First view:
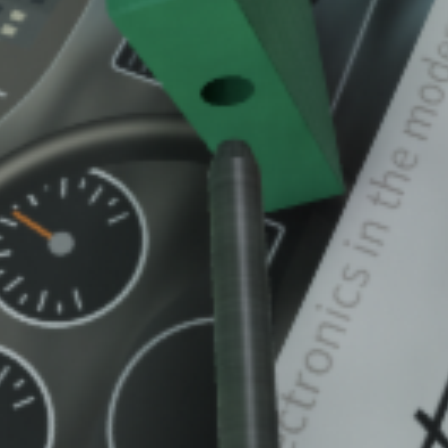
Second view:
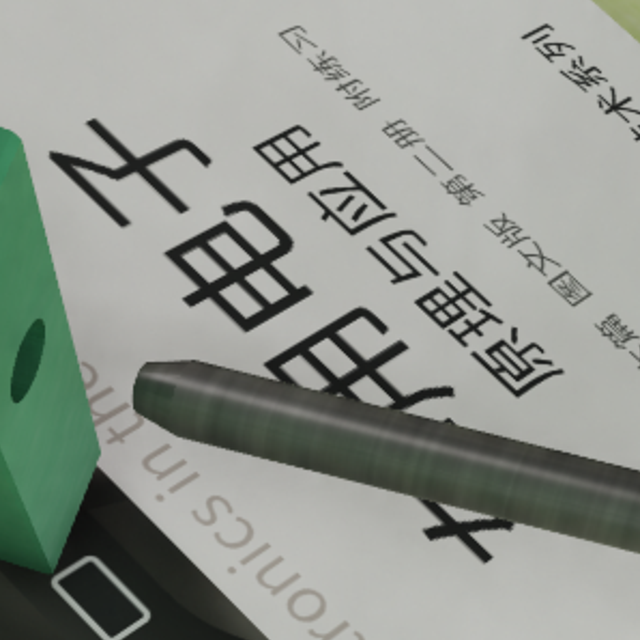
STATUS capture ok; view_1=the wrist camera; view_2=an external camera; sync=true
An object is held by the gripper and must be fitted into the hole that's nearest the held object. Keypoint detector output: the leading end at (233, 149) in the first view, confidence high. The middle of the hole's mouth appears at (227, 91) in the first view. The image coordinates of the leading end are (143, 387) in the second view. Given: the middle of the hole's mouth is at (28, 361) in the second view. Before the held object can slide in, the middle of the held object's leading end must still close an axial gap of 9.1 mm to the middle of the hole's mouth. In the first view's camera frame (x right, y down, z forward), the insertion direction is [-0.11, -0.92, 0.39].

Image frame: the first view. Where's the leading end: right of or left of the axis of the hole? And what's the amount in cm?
left, 0.02 cm
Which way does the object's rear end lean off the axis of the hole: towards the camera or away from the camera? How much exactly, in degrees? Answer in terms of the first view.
towards, 11 degrees
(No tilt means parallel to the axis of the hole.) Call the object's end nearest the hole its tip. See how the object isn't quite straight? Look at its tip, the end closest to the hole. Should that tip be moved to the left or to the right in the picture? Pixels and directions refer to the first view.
Left
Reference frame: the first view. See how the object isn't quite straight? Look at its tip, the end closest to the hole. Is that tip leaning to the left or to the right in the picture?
Right
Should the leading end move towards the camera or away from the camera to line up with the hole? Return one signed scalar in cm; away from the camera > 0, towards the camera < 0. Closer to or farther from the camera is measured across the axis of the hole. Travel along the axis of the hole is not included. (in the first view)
0.17
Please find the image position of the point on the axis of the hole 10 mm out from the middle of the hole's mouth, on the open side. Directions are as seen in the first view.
(237, 163)
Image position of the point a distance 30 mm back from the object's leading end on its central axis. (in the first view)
(246, 378)
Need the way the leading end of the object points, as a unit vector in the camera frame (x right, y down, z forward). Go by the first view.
[-0.04, -0.83, 0.56]
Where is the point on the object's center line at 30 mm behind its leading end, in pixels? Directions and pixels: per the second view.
(521, 482)
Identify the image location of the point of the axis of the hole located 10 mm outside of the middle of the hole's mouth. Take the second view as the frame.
(156, 402)
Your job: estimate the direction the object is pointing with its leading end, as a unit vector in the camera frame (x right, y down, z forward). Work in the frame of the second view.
[-0.97, -0.25, 0.08]
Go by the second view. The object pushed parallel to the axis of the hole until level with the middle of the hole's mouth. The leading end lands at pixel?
(26, 349)
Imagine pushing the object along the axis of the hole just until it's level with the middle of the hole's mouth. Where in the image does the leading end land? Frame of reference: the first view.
(224, 84)
